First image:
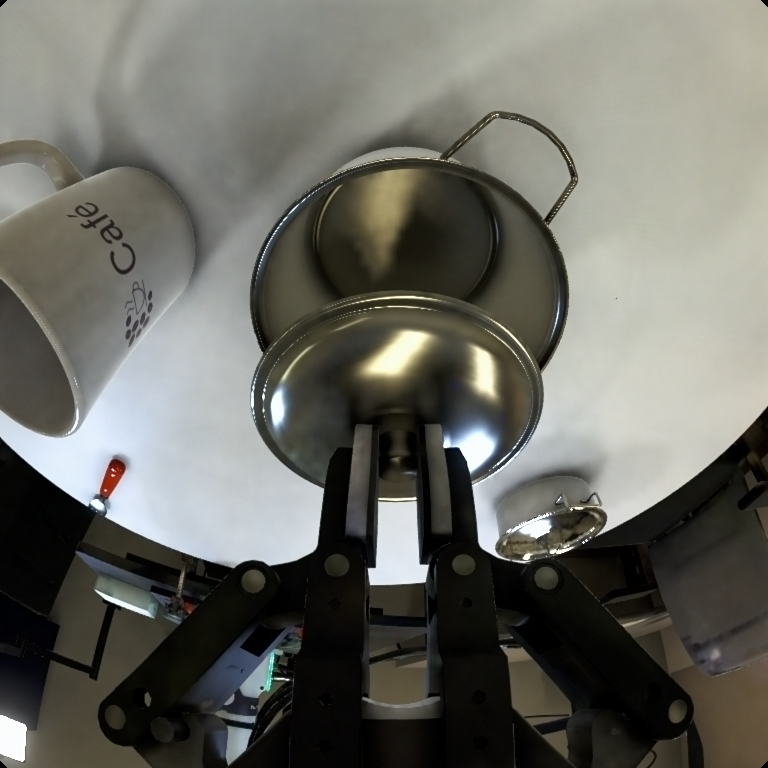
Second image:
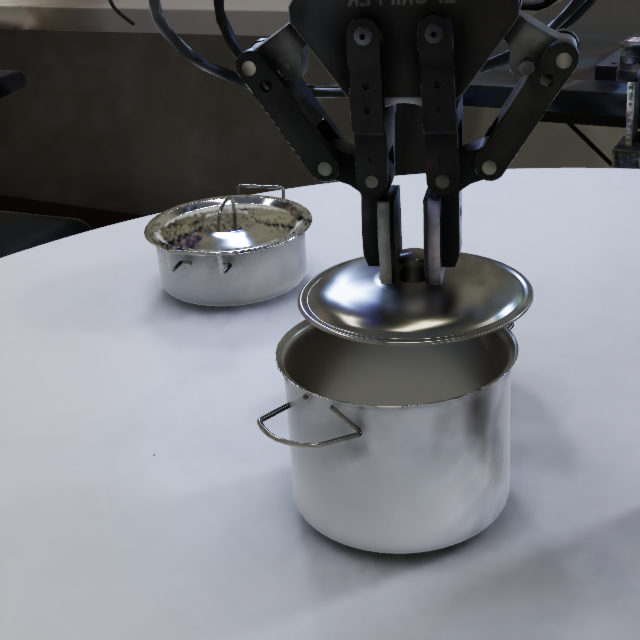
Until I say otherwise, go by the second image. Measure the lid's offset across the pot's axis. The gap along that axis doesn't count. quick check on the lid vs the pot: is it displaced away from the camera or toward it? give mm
away from the camera, 31.7 mm
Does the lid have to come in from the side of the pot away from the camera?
Yes
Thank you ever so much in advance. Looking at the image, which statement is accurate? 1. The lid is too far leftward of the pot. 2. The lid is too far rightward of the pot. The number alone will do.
2
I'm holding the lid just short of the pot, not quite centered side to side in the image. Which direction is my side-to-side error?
Rightward.
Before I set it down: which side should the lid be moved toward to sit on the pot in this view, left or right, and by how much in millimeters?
Left, 8.2 millimeters
